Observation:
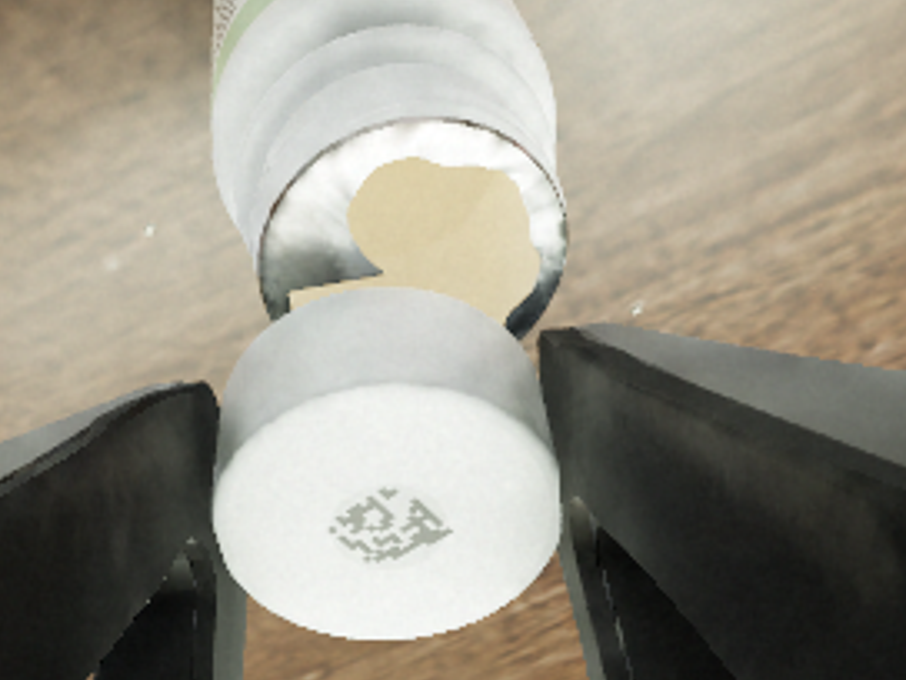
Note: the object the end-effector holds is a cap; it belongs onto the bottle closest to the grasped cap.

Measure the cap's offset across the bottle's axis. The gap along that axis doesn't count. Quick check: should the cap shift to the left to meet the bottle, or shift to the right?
It should shift to the right.

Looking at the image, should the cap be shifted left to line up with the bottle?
No

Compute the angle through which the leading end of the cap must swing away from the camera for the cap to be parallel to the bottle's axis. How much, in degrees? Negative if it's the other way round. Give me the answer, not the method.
-5

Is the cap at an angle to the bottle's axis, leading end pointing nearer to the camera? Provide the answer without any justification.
No

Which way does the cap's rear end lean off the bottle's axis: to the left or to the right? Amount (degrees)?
Left, 3°

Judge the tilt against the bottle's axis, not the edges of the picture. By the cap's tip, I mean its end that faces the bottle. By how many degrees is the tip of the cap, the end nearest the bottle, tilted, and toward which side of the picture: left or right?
3° to the right

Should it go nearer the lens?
Yes

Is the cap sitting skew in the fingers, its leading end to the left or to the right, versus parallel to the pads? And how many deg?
0°

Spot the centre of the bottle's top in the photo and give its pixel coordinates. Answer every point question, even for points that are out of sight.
[414, 271]

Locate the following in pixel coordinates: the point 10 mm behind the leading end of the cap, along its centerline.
[387, 512]

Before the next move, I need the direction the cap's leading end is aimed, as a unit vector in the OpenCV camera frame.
[-0.02, -0.66, 0.75]

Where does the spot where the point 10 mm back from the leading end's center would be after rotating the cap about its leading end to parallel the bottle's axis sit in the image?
[397, 519]

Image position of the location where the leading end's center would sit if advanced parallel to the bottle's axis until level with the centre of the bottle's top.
[378, 407]

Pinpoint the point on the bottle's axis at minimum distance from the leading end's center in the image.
[418, 289]

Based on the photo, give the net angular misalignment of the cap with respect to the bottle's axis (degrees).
6°
